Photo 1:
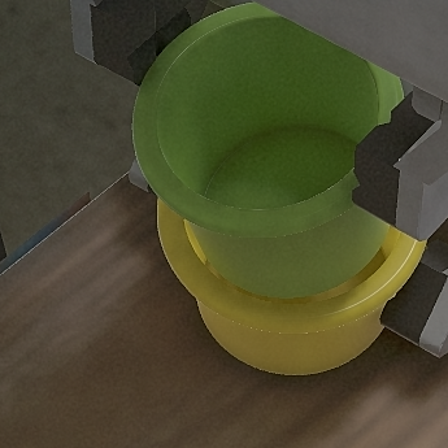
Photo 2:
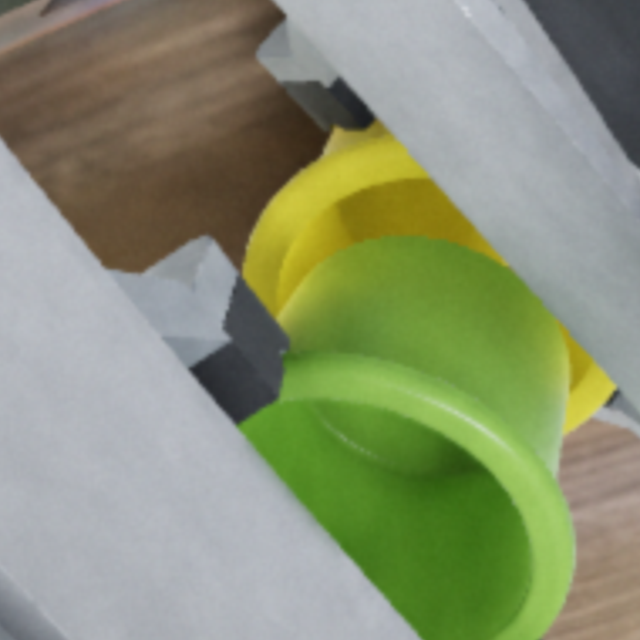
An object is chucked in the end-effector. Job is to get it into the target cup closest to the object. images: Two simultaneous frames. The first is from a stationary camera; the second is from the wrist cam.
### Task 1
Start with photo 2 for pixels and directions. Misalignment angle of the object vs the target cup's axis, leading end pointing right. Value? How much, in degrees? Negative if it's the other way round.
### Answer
7
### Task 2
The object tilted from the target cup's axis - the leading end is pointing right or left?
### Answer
right
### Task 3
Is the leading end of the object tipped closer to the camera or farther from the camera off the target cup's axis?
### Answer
farther
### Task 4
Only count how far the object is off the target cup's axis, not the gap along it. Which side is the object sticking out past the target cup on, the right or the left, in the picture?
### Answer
left
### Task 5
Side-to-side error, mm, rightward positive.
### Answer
-1 mm
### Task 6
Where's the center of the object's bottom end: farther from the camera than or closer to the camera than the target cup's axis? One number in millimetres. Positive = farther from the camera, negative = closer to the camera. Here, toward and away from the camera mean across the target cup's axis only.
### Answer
4
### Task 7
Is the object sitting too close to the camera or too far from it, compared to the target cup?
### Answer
Too far
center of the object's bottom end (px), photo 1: (293, 211)
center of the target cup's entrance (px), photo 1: (293, 204)
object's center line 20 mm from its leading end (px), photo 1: (279, 159)
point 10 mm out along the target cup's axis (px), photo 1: (292, 179)
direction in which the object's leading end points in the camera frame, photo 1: [0.10, 0.46, 0.88]
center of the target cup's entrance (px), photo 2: (438, 318)
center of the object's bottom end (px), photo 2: (425, 359)
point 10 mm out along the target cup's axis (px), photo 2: (429, 364)
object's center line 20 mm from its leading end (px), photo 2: (389, 451)
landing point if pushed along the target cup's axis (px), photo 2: (428, 340)
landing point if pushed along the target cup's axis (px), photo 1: (293, 221)
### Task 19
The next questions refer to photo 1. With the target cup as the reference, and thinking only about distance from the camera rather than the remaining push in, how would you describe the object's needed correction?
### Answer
Further from the camera
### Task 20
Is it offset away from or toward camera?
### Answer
Toward
